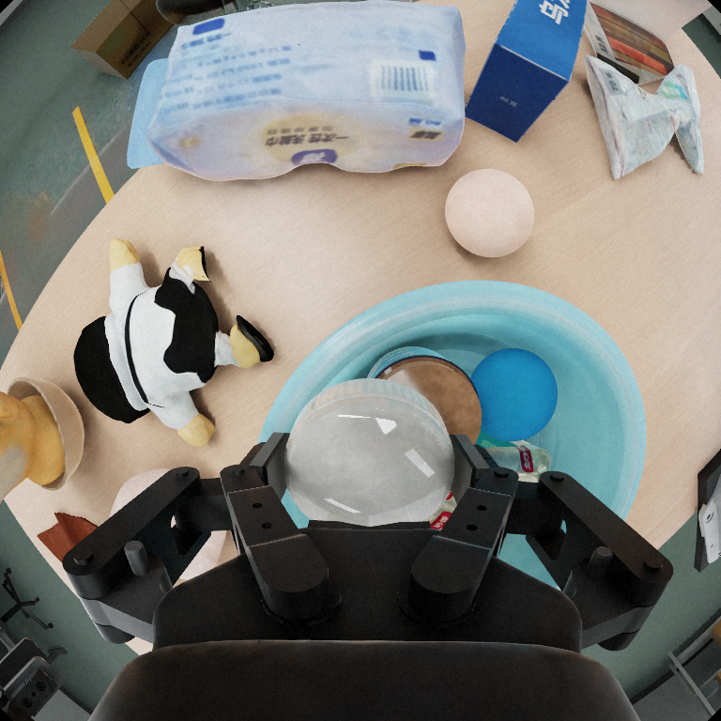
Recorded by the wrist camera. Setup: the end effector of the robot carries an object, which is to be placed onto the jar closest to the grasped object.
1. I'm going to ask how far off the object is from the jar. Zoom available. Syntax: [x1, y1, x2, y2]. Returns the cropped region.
[160, 250, 550, 640]
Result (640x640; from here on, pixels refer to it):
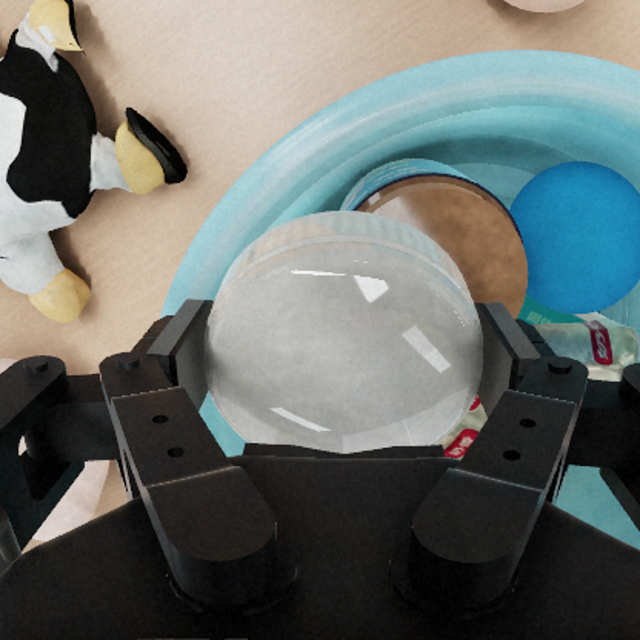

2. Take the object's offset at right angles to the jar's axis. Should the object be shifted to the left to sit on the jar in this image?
No

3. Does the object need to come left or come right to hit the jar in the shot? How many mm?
Right, 28.9 mm

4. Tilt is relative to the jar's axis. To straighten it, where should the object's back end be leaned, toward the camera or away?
It should be leaned toward the camera.

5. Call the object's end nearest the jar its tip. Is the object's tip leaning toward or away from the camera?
It's leaning toward the camera.
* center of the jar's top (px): (435, 284)
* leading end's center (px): (343, 329)
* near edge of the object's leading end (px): (312, 212)
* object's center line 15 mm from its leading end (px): (343, 362)
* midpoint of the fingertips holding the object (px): (344, 336)
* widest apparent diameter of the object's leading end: 256 px
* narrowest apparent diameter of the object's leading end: 212 px
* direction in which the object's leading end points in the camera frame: [0.02, -0.33, 0.94]
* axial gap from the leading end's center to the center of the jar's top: 28.5 mm
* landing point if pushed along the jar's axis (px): (344, 294)
